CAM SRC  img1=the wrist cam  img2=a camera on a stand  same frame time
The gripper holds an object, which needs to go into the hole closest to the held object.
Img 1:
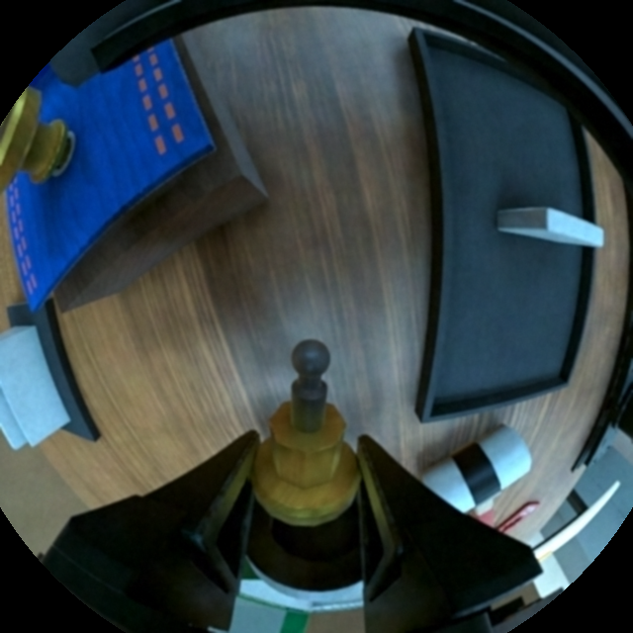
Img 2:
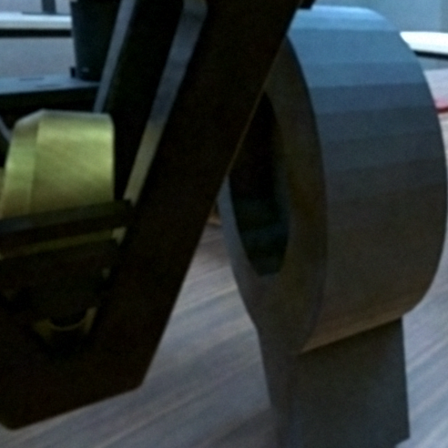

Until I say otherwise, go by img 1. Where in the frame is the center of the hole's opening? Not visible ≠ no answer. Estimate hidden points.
(317, 520)
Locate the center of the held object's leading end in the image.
(305, 479)
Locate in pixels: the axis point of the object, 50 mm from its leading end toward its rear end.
(309, 377)
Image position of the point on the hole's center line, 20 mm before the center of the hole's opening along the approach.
(319, 497)
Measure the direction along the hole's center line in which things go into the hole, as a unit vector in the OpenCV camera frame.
[-0.04, 0.96, 0.28]
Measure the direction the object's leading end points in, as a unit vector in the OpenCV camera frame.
[-0.05, 0.90, 0.42]
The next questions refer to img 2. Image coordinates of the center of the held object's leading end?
(98, 233)
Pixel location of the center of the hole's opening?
(252, 176)
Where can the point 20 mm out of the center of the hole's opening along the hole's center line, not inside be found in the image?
(139, 192)
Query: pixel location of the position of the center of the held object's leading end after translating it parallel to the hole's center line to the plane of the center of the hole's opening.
(262, 204)
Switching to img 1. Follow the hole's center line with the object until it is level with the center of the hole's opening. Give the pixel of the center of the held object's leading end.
(304, 512)
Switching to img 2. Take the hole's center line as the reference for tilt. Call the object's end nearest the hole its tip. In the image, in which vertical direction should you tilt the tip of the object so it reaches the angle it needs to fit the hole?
Up
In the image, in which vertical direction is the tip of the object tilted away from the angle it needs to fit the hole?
Down
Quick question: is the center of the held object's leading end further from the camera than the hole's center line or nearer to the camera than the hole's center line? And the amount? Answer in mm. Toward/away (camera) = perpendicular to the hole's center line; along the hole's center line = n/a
nearer, 3.9 mm
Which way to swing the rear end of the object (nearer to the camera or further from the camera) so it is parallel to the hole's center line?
further
